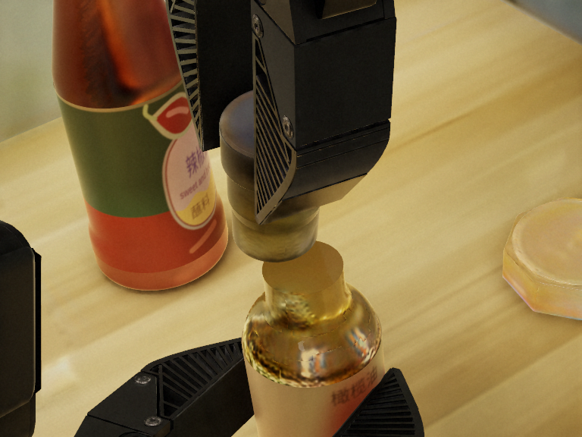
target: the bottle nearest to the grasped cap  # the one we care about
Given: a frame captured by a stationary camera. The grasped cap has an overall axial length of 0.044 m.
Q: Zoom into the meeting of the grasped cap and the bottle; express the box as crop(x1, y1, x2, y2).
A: crop(160, 150, 370, 360)
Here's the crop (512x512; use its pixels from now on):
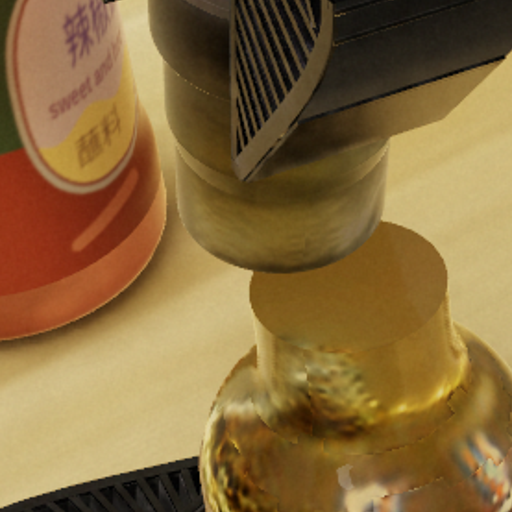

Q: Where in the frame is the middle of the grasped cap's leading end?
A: (281, 198)

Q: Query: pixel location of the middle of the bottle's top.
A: (348, 283)

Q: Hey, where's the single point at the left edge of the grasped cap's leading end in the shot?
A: (175, 205)

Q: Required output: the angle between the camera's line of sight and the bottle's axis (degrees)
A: 48°

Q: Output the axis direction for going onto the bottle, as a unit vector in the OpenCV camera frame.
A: [0.11, 0.77, 0.63]

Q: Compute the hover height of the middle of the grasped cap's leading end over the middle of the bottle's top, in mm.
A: 5.0 mm

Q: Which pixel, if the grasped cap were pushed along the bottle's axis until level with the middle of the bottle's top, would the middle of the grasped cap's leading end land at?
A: (285, 228)

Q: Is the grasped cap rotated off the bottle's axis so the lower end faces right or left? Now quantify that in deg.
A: left, 6°

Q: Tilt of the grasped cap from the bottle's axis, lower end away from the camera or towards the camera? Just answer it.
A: away

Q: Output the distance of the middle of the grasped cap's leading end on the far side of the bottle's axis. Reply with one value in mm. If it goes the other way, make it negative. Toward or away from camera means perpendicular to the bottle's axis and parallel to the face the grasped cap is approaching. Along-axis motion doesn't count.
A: 12.2

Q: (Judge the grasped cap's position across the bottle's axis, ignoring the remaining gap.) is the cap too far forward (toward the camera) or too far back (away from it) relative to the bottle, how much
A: too far back, 12.2 mm
